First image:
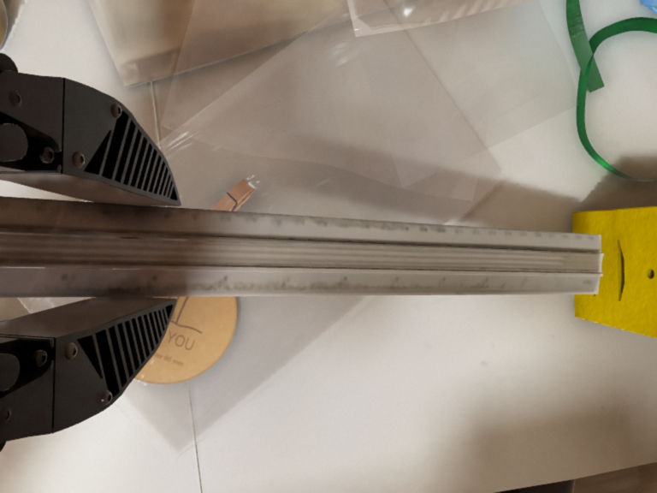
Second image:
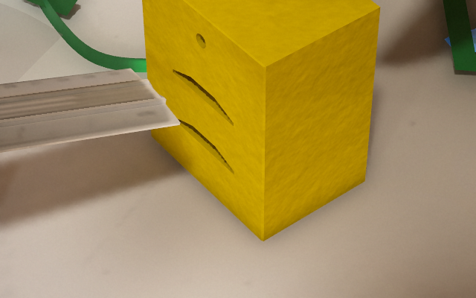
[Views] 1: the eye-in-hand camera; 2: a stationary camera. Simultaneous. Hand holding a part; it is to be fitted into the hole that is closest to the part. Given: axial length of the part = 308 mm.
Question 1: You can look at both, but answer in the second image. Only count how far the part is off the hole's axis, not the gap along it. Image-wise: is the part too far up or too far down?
Too far up
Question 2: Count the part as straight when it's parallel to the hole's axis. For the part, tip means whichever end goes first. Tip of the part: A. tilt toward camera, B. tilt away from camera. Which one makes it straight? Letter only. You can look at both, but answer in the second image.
A
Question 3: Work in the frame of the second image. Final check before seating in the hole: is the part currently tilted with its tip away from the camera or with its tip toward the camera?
It is tilted with its tip 11° away from the camera.
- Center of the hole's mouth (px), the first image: [621, 270]
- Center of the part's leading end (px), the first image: [600, 264]
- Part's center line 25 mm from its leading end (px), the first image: [567, 263]
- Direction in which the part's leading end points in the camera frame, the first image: [0.90, 0.03, 0.43]
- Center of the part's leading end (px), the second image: [155, 93]
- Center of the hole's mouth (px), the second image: [202, 93]
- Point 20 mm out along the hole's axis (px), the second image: [153, 118]
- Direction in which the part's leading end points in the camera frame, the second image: [0.79, -0.14, 0.59]
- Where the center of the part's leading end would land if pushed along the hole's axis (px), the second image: [194, 73]
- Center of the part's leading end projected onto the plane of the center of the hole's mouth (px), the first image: [627, 263]
